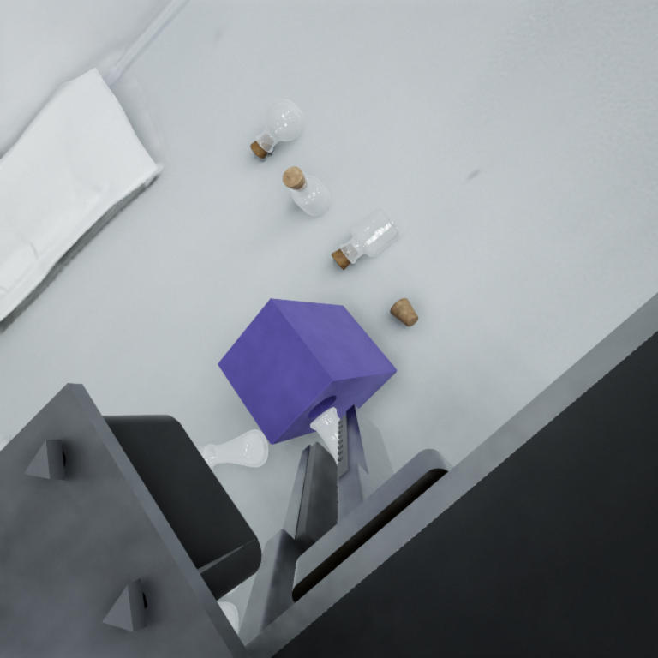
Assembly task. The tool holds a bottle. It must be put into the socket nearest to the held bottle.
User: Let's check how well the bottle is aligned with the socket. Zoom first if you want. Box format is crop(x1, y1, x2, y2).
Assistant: crop(260, 370, 360, 470)
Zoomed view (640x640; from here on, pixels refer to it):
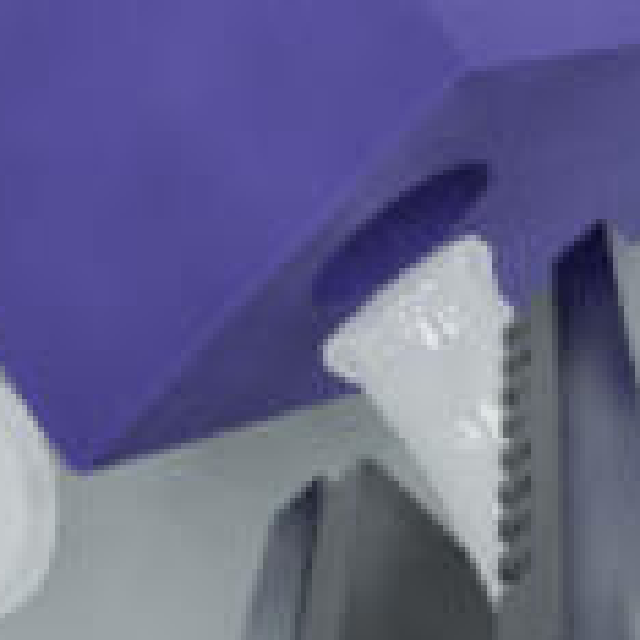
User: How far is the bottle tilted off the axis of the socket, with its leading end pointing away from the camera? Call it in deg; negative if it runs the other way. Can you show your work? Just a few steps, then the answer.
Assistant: If it were straight, the bottle would be seen about 76° from end-on
It's seen about 83° from end-on
Its tail end leans 83 - 76 = 7° further from the camera, so its leading end points nearer to the camera
Answer: -7
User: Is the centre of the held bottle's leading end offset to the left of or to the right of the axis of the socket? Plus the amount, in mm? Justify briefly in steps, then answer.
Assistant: Leading end at (396,290), socket at (399,234)
Gap along the axis ≈ 3.2 mm
Pushed straight in, it lands at (361,241)
Its miss has a component of 35.5 px to the left
Scale that way ≈ 18.96 px/mm
Offset = 35.5 / 18.96 = 1.9 mm
Answer: Left, 1.9 mm
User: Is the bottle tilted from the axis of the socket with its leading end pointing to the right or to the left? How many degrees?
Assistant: 0°
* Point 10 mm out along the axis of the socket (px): (509,383)
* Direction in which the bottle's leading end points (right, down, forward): [-0.60, -0.76, 0.26]
